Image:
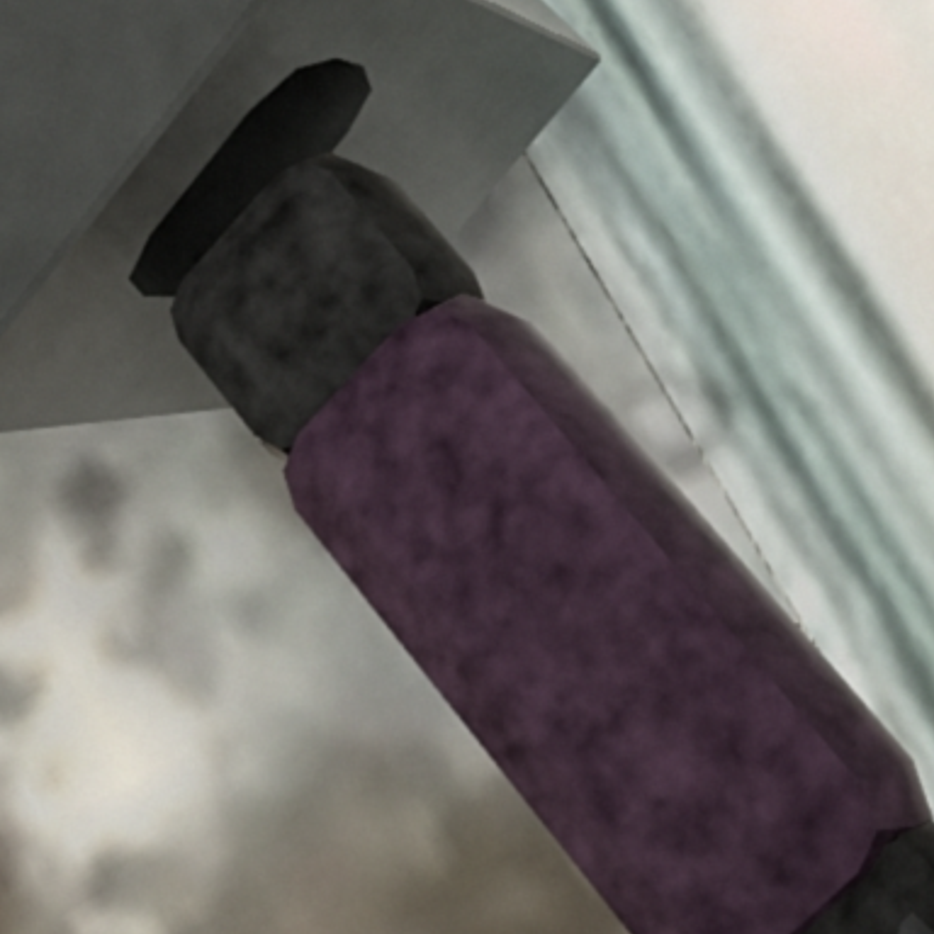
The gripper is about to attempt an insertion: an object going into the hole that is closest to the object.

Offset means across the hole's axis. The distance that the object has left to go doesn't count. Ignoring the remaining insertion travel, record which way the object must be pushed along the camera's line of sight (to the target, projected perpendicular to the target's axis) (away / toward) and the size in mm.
Away, 2.7 mm

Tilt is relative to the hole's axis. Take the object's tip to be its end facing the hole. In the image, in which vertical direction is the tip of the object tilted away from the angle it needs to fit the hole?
Up

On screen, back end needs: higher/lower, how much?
Higher, 6°

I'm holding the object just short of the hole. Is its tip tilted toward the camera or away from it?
Away from the camera.

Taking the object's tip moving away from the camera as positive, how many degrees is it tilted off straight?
11°

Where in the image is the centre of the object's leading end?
[261, 228]

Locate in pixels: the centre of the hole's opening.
[253, 181]

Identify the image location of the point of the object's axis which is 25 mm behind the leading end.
[477, 492]

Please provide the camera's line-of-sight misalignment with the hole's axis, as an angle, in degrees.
69

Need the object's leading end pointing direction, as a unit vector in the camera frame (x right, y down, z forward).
[-0.64, -0.73, 0.24]

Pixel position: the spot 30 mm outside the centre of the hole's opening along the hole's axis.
[557, 473]

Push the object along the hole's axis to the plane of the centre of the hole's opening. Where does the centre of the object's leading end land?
[222, 191]
